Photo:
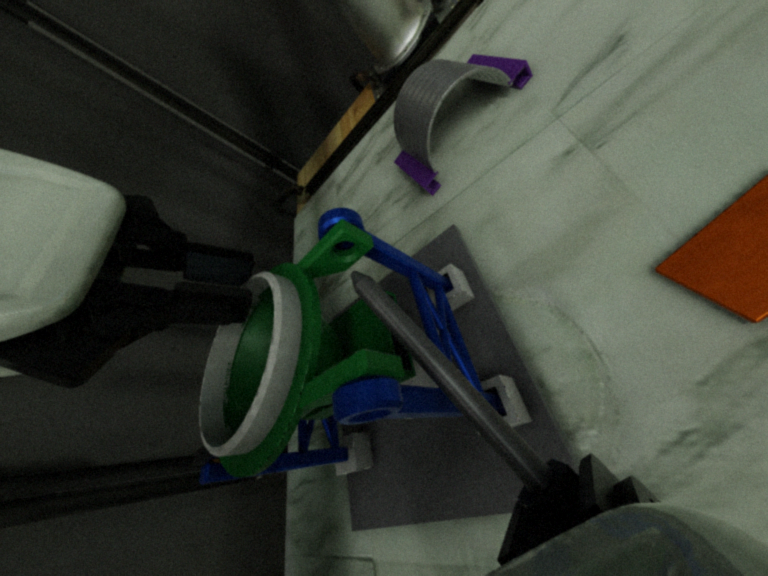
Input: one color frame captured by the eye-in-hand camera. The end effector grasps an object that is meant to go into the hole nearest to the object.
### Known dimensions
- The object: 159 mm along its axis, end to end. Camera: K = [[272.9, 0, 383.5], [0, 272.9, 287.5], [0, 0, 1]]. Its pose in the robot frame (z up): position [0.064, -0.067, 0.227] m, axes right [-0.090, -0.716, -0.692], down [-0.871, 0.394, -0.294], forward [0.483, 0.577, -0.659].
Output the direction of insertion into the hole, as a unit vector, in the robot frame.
[0.99, 0.15, 0.00]
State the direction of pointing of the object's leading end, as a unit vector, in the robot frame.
[0.83, 0.40, 0.39]
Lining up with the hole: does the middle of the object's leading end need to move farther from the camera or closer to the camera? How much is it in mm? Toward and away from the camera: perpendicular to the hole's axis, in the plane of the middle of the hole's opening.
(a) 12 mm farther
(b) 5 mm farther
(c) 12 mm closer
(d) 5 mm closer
d
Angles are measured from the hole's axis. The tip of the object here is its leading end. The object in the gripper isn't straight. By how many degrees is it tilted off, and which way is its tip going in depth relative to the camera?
5°, tip toward the camera
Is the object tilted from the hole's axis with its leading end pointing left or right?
Left
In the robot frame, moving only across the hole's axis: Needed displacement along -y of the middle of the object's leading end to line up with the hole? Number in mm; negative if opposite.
2
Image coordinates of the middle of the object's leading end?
(353, 273)
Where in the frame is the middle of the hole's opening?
(345, 252)
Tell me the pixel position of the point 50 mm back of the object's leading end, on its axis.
(412, 338)
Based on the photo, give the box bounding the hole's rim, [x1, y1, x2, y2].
[331, 241, 359, 261]
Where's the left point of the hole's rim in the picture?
(331, 254)
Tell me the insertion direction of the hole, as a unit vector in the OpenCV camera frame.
[-0.19, -0.80, 0.56]
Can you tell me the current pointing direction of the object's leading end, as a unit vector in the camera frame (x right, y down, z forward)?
[-0.64, -0.68, 0.37]
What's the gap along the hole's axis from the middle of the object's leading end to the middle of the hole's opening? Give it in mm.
12 mm
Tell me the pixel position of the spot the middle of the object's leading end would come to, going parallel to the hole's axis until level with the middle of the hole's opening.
(350, 257)
